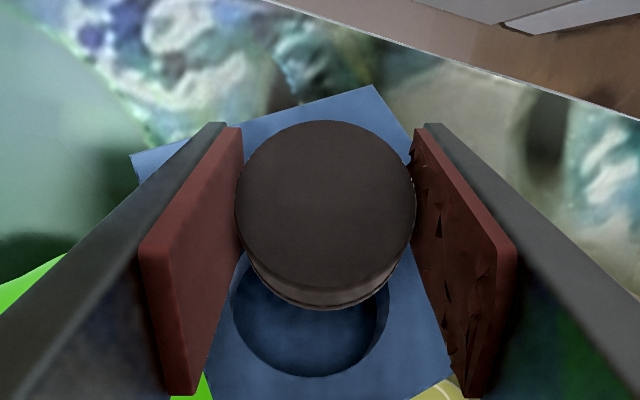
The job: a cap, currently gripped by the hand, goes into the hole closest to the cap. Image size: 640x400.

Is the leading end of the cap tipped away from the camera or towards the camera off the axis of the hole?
away
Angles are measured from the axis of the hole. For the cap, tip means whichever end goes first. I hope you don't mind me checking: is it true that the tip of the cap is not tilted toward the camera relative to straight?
Yes
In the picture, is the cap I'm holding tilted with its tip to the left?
No
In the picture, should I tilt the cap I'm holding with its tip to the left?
Yes
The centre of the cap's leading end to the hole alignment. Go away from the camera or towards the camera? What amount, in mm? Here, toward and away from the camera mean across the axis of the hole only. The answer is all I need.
towards, 11.4 mm
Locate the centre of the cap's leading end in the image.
[324, 231]
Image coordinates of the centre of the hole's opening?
[311, 291]
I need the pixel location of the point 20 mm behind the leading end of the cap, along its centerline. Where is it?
[325, 195]
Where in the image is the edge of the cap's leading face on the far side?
[343, 164]
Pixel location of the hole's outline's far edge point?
[331, 223]
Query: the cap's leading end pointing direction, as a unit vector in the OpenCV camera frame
[0.00, 0.38, 0.93]
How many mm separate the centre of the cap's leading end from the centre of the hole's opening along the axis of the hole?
6.3 mm
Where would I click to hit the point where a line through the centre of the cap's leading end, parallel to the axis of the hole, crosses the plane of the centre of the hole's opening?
[320, 243]
